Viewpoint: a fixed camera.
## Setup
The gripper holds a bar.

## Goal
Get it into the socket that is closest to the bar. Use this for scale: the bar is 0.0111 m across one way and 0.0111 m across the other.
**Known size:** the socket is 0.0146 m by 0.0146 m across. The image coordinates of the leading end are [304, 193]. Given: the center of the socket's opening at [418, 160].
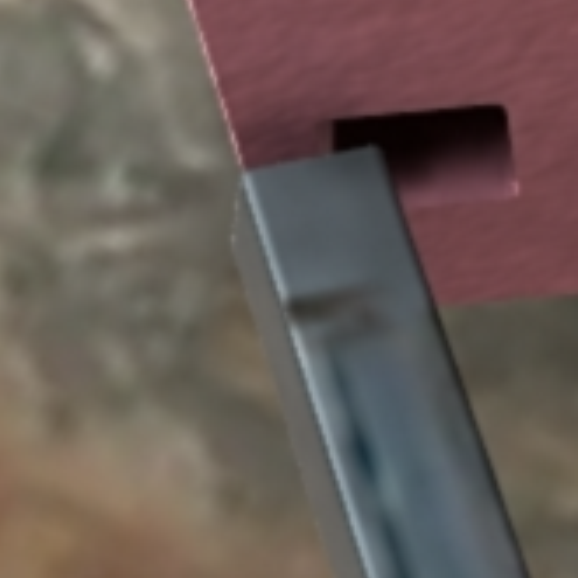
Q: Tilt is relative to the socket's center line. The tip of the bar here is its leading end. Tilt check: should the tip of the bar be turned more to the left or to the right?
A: right
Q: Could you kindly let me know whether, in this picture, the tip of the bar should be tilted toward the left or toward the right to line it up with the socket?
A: The tip should be tilted toward the right.
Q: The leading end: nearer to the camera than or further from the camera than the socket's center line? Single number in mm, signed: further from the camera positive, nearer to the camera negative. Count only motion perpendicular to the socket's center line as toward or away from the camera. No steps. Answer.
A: -2.9
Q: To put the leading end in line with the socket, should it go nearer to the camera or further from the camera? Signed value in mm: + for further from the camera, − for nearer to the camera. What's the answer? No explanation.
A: 2.9
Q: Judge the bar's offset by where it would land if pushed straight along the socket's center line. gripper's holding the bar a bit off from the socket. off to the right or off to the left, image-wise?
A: to the left
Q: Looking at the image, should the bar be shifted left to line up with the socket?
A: No
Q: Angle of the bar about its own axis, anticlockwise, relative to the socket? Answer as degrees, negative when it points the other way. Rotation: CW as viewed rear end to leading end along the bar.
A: -13
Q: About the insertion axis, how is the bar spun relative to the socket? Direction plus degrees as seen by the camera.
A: CW 13°
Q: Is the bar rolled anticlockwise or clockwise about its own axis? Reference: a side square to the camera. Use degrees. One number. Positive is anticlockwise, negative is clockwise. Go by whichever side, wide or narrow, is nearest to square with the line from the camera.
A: -14
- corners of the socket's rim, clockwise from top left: [312, 120], [505, 102], [518, 197], [336, 214]
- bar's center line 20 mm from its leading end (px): [379, 422]
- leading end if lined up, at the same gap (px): [421, 206]
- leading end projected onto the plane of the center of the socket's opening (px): [302, 146]
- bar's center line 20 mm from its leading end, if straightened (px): [312, 434]
